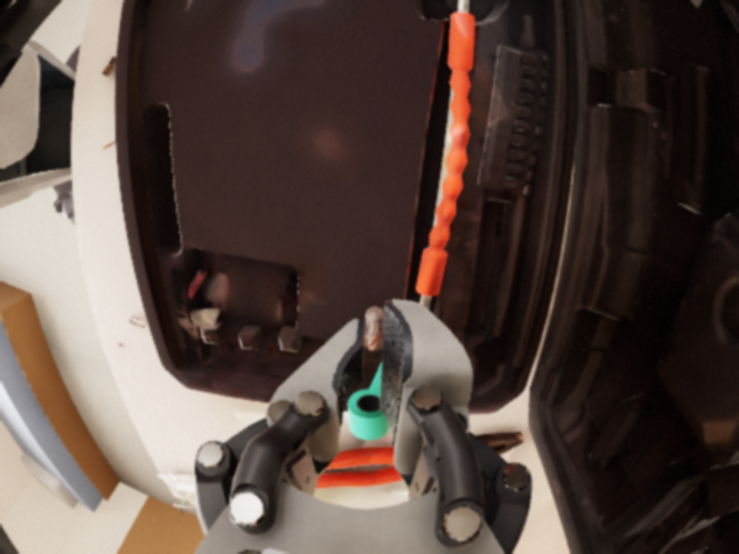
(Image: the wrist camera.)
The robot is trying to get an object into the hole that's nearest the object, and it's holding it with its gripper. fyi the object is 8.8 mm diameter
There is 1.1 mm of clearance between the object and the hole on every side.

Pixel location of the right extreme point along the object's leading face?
(385, 344)
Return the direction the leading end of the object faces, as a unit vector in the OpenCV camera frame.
[0.00, 0.75, 0.66]
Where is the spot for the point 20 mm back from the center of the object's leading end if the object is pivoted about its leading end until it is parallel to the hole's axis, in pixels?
(375, 302)
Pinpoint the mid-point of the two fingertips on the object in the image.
(375, 324)
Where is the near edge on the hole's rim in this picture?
(369, 411)
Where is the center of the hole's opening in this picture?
(369, 403)
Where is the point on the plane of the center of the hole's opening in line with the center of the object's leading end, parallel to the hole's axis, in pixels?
(373, 400)
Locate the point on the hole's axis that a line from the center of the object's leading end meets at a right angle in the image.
(369, 346)
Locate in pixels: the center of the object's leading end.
(374, 343)
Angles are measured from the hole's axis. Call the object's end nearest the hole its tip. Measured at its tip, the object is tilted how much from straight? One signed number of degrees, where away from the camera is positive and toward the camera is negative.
+20°
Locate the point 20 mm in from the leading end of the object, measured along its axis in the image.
(375, 312)
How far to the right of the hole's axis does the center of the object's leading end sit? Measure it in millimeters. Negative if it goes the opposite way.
2
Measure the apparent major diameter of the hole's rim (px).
23 px
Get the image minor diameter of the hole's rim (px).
16 px
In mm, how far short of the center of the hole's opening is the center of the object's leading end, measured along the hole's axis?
34 mm
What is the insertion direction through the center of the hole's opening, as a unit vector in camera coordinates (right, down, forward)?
[0.00, 0.93, 0.37]
